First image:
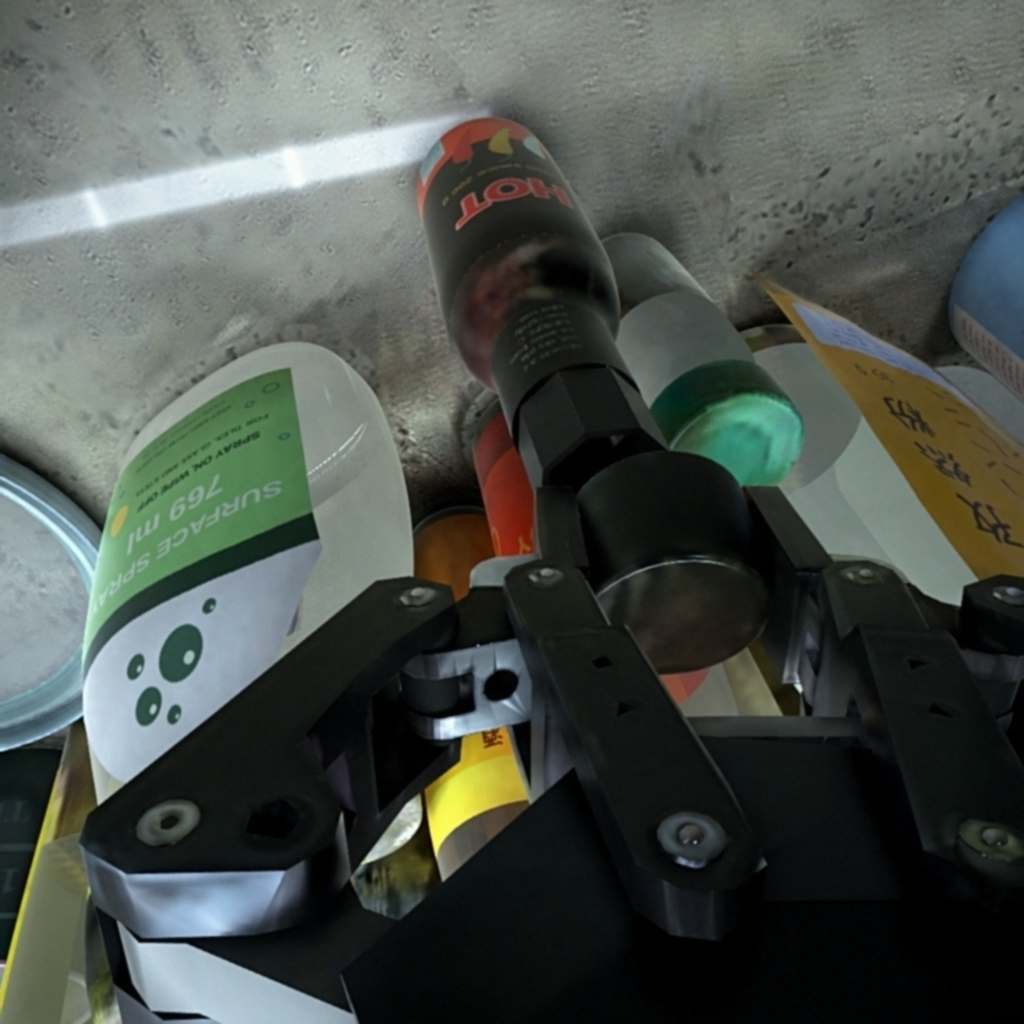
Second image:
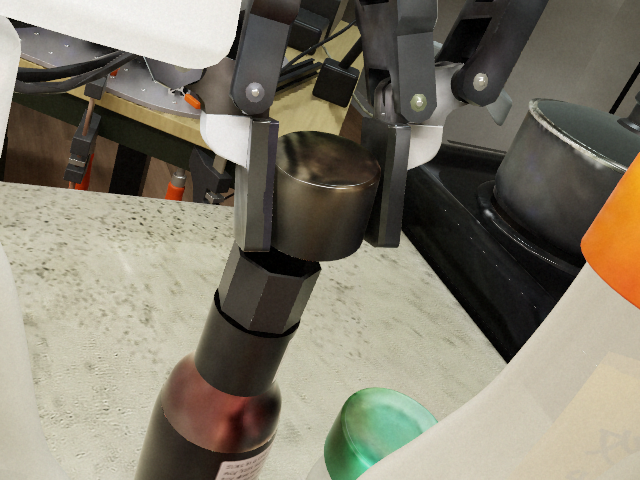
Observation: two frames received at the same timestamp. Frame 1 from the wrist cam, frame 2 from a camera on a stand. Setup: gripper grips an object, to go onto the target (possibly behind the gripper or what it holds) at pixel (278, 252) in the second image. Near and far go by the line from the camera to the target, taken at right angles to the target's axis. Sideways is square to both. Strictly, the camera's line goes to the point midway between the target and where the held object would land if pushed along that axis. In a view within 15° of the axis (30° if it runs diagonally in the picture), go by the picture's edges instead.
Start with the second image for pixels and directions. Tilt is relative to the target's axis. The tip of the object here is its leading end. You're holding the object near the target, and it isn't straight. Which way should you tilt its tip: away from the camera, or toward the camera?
toward
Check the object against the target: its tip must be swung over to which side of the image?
Left
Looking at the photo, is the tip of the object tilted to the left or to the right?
To the right.
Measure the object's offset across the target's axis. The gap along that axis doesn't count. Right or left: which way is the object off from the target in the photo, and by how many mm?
Right, 6.3 mm
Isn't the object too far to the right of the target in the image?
Yes
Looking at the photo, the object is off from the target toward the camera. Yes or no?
No
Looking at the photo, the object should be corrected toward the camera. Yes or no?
Yes
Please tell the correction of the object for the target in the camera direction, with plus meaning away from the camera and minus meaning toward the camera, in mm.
-2.3 mm
